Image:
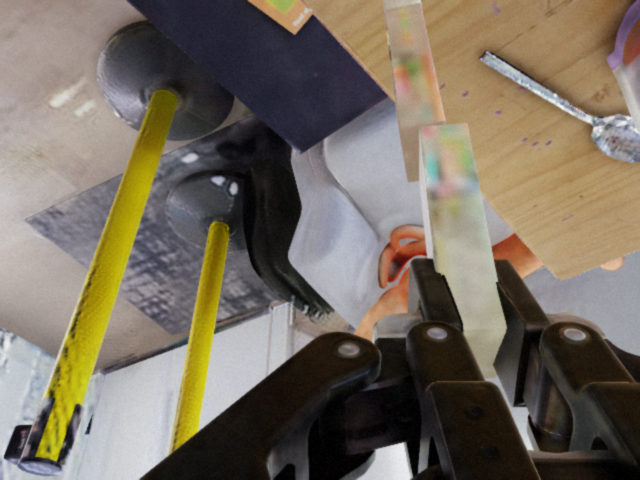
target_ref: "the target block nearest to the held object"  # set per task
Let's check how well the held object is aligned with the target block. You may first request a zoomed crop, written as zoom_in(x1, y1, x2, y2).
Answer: zoom_in(300, 60, 620, 380)
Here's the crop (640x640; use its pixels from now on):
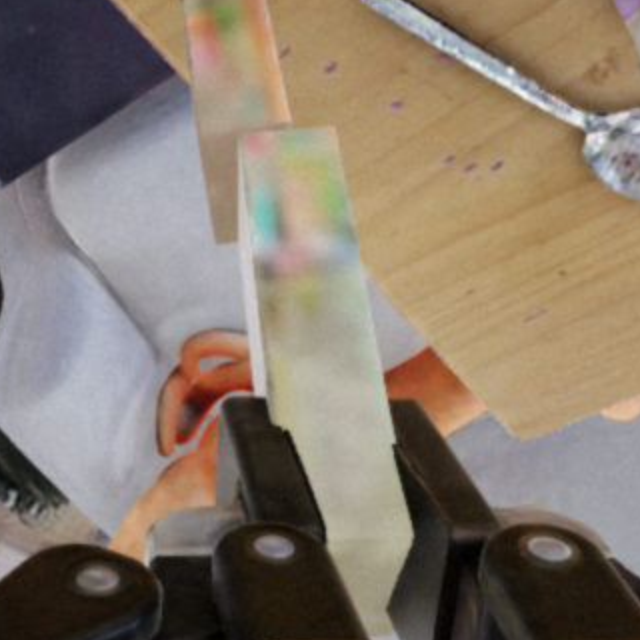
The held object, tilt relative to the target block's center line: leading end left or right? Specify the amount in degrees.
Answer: 1.0° right
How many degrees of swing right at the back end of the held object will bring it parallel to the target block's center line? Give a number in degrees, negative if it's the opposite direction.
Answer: 1.0
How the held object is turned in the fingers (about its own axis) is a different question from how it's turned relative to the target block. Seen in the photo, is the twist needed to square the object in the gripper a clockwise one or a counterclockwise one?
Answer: It's a clockwise twist.
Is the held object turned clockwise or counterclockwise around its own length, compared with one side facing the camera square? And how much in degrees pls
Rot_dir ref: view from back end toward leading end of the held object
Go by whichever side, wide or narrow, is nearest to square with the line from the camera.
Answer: 8.0° clockwise
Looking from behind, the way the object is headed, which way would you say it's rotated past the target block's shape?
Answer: Clockwise.
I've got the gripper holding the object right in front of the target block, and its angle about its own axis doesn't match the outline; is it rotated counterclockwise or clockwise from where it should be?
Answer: It's rotated 5.9° clockwise from where it should be.
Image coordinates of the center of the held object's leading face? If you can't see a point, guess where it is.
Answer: (284, 187)
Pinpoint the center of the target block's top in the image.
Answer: (251, 187)
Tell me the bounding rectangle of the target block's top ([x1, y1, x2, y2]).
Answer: [195, 119, 302, 248]
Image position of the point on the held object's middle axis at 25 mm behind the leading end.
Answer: (301, 298)
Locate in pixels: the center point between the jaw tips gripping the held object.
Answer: (312, 463)
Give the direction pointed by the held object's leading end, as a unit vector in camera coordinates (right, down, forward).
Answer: [0.03, -0.76, 0.65]
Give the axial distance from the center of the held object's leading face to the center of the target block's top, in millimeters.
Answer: 2
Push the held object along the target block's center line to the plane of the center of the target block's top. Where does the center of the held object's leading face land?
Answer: (282, 179)
